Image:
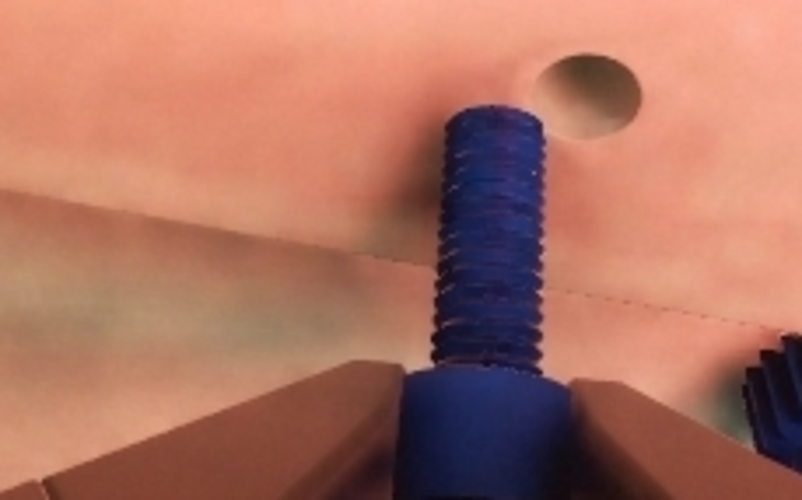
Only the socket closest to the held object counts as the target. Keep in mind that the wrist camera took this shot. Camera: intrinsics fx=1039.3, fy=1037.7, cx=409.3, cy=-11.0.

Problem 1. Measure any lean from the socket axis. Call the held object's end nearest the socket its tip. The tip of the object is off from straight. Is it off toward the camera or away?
toward
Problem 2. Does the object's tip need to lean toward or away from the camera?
It needs to lean away from the camera.
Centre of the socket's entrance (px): (585, 100)
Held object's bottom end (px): (495, 128)
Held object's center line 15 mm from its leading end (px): (488, 316)
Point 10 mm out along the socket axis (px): (595, 182)
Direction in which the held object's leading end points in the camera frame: [0.08, -0.83, 0.55]
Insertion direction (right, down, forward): [0.07, -0.52, 0.85]
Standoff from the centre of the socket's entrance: 3.6 mm
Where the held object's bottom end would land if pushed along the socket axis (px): (495, 100)
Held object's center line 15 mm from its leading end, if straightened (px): (496, 269)
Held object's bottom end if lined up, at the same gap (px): (588, 127)
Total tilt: 25.0°
